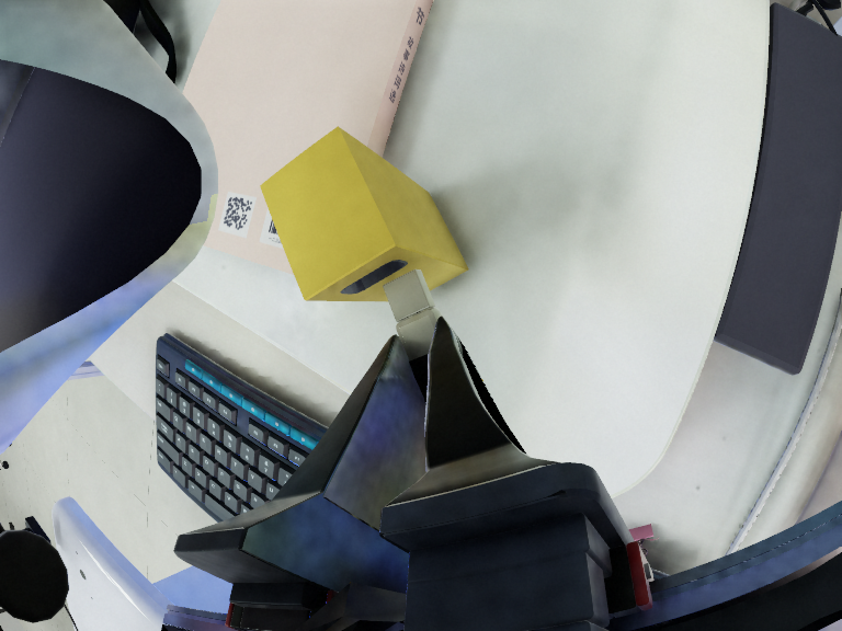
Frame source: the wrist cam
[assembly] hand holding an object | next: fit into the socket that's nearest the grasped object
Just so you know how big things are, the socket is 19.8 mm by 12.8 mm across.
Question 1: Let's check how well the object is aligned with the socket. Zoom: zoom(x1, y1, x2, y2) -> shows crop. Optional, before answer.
zoom(270, 180, 470, 380)
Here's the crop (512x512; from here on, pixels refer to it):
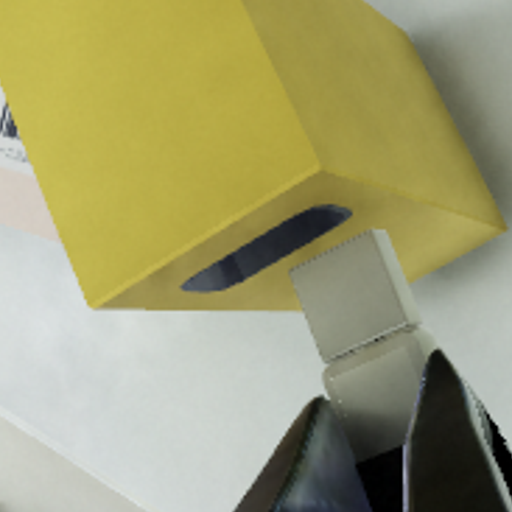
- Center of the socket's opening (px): (267, 250)
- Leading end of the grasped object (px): (336, 249)
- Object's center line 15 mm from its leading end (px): (382, 368)
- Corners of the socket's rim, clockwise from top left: (177, 287), (313, 205), (353, 215), (226, 289)
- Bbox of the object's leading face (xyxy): [285, 226, 387, 270]
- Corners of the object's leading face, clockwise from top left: (285, 269), (371, 226), (387, 229), (303, 270)
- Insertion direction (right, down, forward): [-0.43, -0.89, 0.13]
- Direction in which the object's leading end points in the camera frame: [-0.36, -0.92, 0.11]
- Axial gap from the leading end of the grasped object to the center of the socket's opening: 4 mm
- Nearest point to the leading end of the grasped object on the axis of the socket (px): (281, 282)
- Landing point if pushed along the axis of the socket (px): (320, 216)
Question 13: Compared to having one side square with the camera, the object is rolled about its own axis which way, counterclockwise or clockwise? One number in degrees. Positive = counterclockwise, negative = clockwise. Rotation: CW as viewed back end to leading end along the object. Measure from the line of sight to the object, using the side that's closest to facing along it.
23
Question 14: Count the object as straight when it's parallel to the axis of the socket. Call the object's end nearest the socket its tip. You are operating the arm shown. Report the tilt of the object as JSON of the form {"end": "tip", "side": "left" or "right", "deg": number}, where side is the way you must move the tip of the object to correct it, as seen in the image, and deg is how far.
{"end": "tip", "side": "left", "deg": 4}
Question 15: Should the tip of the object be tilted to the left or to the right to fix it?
The tip should be tilted to the left.
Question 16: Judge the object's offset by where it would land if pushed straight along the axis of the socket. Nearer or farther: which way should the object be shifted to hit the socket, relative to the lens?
Farther
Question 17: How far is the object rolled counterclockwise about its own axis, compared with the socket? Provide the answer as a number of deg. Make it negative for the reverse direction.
4
